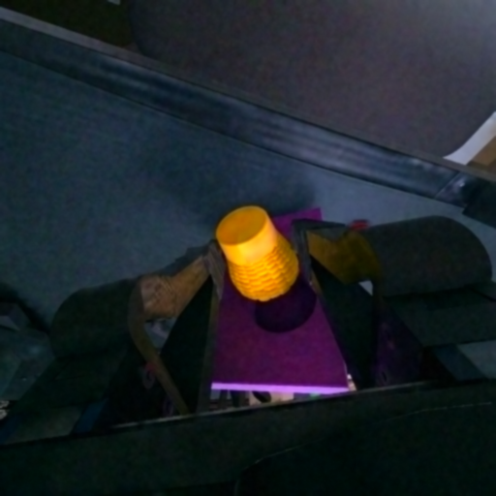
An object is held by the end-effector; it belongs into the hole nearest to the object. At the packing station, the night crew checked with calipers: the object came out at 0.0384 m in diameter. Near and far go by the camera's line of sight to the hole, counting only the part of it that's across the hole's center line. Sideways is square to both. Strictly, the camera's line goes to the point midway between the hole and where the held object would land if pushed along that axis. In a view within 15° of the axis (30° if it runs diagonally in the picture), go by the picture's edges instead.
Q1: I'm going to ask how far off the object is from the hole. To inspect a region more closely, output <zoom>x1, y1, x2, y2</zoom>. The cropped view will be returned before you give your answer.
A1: <zoom>190, 210, 360, 380</zoom>
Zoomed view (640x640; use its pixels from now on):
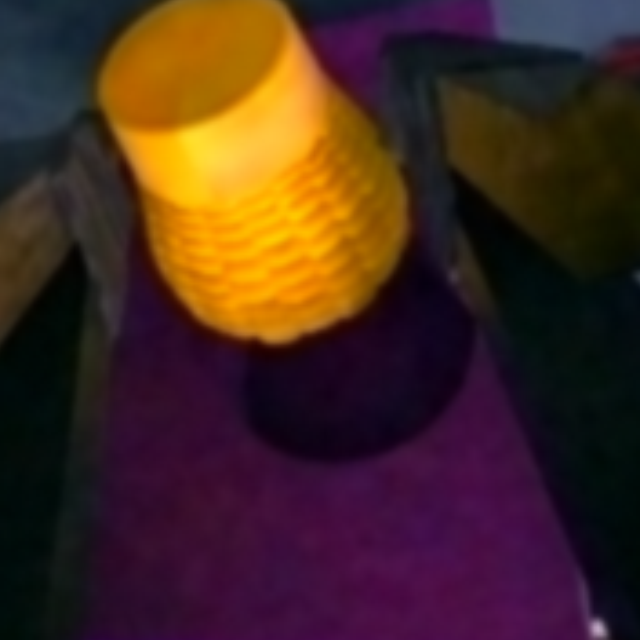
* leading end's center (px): (288, 234)
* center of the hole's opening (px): (340, 330)
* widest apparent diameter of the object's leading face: 244 px
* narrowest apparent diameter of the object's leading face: 192 px
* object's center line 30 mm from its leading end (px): (218, 103)
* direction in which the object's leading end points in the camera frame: [0.36, 0.64, 0.68]
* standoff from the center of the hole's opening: 1.40 cm
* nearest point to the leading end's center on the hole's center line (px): (315, 285)
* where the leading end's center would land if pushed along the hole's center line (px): (313, 280)
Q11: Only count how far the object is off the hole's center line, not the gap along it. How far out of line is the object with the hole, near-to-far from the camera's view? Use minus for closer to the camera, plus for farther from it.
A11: +10.6 mm
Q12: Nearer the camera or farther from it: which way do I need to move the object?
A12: Nearer the camera.
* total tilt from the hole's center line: 1 degree
